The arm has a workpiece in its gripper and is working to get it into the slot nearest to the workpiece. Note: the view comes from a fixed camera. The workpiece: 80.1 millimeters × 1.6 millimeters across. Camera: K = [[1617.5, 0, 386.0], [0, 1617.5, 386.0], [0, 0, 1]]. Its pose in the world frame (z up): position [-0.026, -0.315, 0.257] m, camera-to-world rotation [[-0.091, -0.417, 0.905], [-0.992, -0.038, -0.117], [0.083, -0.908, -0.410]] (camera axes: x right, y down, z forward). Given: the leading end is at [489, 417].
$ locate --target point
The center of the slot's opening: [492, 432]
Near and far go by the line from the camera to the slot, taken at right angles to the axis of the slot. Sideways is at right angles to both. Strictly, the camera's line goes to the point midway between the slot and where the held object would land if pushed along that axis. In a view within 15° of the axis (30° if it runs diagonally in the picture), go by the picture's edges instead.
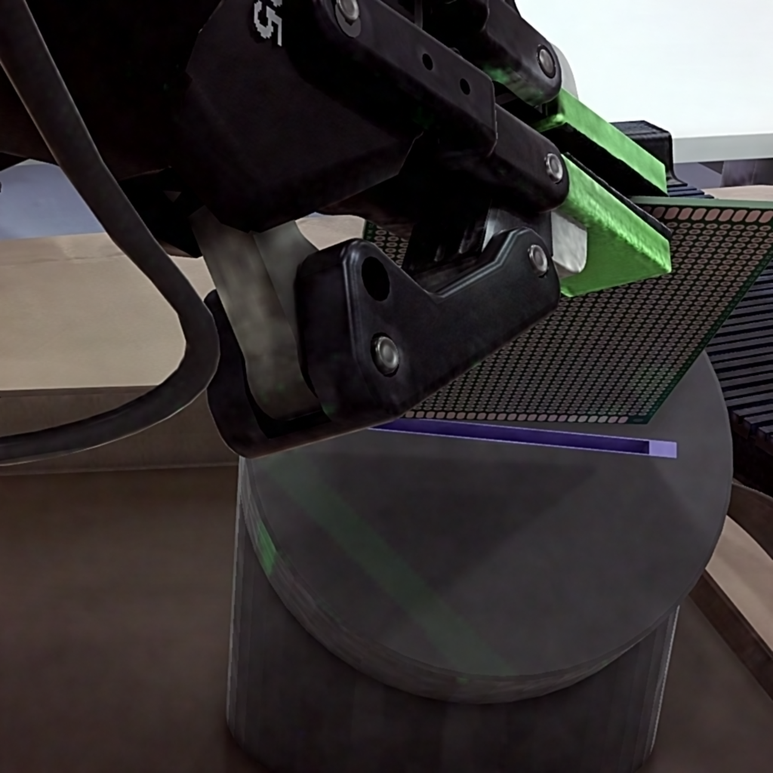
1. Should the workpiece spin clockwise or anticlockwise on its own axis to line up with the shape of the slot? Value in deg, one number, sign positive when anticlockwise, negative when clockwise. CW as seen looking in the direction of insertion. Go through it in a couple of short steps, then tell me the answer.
Across its leading end, its midline runs from [329, 413] to [646, 421]
Matched to the slot, that would run from [329, 404] to [647, 431]
So it's rolled about 4° anticlockwise
Answer: -4
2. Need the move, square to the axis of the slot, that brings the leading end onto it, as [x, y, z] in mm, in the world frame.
[0.1, -3.1, 0.1]
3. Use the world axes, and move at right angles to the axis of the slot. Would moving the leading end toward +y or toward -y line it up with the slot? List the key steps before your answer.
Move to the right ≈ 2.6 mm, along [-0.34, -0.87, -0.34]
Move further from the camera ≈ 1.6 mm, along [0.62, -0.48, 0.62]
y: 2.6 × -0.87 + 1.6 × -0.48 = -3.0 mm
Answer: -y
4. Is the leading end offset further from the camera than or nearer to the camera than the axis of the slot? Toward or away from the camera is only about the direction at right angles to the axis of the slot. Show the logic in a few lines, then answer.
Leading end at [489, 417], slot at [492, 432]
Gap along the axis ≈ 11.7 mm
Pushed straight in, it lands at [481, 433]
Its miss has a component of 6.0 px nearer to the camera
Scale that way ≈ 3.63 px/mm
Offset = 6.0 / 3.63 = 1.7 mm
Answer: Nearer
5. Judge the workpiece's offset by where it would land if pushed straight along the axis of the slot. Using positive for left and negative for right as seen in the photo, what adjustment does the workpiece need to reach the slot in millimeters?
-2.6 mm
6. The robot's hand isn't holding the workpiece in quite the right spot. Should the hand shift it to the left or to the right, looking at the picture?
It should shift it to the right.
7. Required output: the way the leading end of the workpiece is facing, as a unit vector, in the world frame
[0.71, -0.03, -0.71]
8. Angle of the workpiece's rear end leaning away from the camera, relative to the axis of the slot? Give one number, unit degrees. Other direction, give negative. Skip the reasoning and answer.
-1
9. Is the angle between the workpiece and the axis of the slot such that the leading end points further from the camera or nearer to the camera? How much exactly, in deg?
1° further
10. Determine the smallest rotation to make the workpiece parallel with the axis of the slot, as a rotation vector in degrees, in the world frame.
[1, 0, 1]
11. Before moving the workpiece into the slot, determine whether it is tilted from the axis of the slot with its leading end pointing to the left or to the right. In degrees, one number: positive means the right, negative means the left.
1
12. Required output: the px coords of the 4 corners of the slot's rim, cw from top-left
[333, 411], [649, 441], [649, 454], [333, 424]
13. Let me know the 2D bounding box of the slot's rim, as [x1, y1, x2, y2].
[333, 411, 649, 454]
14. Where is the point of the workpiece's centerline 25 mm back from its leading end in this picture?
[505, 382]
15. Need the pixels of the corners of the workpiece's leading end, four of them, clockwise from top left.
[329, 410], [646, 418], [646, 424], [329, 416]
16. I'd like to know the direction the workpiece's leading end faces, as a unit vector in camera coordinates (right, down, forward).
[-0.10, 0.35, 0.93]
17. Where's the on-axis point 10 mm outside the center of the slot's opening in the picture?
[500, 420]
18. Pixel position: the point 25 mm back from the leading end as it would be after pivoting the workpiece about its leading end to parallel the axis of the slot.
[508, 382]
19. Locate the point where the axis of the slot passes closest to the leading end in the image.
[501, 417]
